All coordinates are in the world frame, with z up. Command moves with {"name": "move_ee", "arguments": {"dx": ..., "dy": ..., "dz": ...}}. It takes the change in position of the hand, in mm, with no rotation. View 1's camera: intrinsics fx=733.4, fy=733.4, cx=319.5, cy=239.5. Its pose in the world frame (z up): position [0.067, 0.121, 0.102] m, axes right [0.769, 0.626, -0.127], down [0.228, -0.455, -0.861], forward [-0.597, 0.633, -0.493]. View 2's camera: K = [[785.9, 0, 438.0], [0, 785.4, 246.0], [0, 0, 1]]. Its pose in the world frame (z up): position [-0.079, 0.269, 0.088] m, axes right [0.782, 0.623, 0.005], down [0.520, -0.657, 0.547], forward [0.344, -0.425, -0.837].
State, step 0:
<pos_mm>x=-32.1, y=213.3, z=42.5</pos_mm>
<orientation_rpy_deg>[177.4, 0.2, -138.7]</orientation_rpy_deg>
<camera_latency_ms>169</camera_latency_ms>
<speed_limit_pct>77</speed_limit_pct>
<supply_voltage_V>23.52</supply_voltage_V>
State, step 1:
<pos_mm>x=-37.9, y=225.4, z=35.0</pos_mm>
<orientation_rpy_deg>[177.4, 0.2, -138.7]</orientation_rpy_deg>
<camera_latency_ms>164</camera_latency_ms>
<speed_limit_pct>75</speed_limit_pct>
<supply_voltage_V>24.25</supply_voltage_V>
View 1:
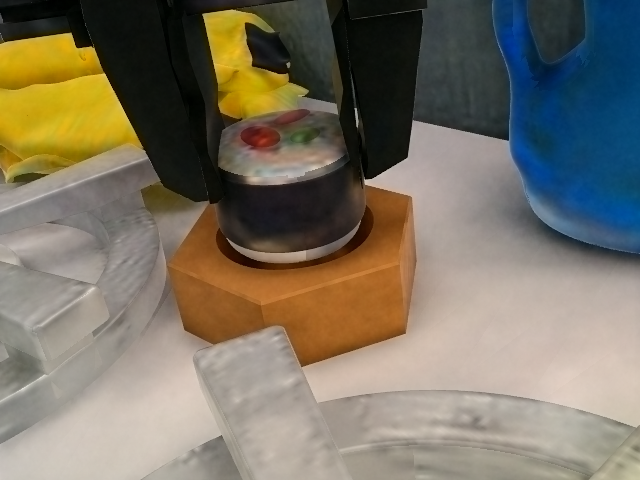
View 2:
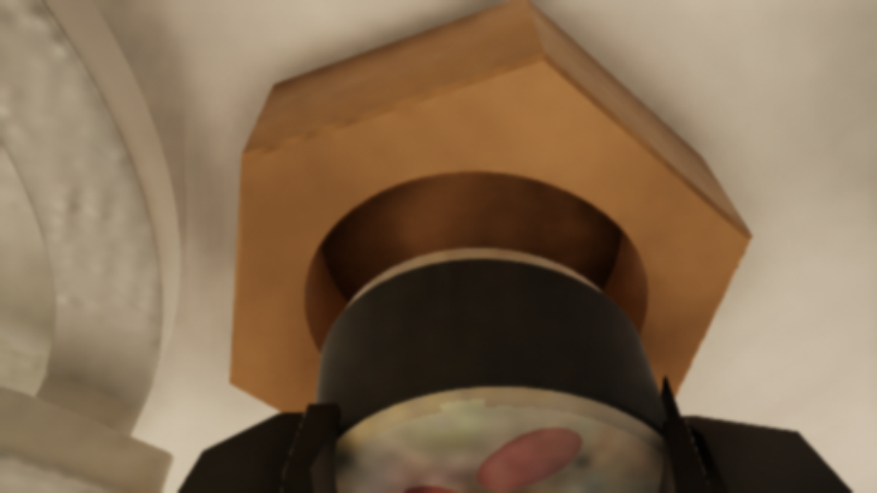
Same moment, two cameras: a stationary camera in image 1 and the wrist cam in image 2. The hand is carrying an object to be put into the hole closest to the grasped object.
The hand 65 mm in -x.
{"name": "move_ee", "arguments": {"dx": -65.0, "dy": 0.0, "dz": 0.0}}
